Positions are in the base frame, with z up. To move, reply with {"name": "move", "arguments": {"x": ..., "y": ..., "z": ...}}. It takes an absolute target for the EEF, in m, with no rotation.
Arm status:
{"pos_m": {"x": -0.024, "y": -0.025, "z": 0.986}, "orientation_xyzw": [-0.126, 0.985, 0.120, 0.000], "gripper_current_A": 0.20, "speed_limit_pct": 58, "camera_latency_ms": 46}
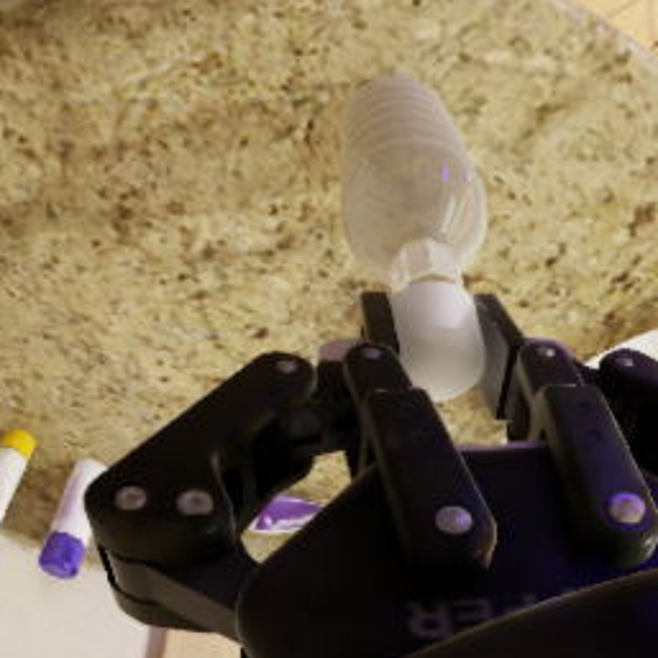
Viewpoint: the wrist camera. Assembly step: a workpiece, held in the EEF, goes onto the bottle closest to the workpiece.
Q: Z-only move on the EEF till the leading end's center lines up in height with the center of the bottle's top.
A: {"name": "move", "arguments": {"x": -0.024, "y": -0.025, "z": 0.972}}
